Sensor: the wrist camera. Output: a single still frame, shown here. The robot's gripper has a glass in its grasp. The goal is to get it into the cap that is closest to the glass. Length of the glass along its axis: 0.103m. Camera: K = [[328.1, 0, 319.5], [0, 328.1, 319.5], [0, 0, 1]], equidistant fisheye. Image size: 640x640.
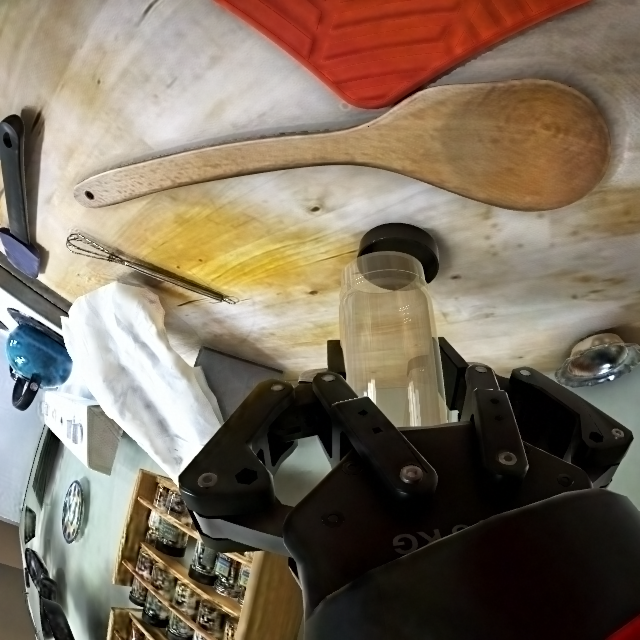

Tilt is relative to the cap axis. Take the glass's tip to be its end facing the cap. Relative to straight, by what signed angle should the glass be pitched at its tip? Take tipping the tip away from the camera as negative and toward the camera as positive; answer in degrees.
-6.8°
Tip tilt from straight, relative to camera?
6.8° toward the camera.
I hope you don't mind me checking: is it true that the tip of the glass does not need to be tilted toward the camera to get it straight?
Yes
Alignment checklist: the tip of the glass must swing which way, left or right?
right
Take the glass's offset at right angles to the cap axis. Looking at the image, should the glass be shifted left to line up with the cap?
No
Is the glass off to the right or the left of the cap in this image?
The left
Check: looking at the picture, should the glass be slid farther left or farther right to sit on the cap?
Farther right
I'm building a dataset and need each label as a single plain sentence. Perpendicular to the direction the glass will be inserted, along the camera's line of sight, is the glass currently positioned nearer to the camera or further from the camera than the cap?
It is positioned nearer to the camera.
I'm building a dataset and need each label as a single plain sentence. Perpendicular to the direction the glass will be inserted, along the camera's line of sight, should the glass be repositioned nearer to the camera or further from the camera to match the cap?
It should be repositioned further from the camera.
